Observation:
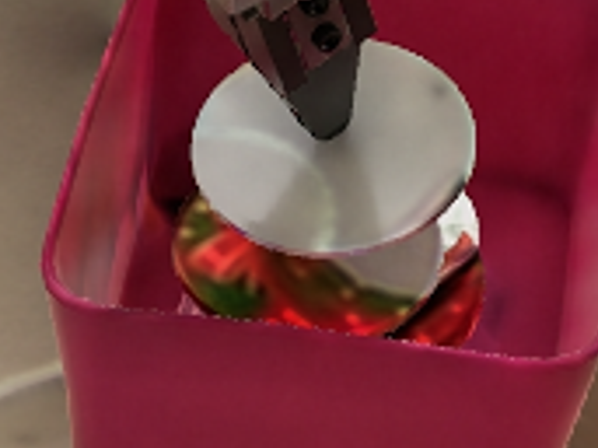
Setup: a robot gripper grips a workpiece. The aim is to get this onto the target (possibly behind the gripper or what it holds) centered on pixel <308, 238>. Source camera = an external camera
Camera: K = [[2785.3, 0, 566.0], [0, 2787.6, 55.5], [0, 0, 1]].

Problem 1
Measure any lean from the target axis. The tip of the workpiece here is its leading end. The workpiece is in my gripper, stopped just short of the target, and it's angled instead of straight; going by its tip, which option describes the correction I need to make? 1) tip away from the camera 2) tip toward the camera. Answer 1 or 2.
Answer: 2
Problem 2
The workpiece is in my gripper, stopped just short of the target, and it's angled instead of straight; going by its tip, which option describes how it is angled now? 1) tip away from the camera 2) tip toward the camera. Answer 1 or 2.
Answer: 1
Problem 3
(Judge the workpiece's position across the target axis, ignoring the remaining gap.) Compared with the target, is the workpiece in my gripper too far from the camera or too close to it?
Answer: It's too close to the camera.
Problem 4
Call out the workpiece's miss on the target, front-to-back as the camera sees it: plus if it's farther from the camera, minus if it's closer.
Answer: -5.7 mm
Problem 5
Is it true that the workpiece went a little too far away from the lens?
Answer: No
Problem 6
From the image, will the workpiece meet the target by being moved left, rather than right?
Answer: Yes
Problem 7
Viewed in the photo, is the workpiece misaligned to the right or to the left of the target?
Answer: Right
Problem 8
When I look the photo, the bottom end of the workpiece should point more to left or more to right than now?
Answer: left
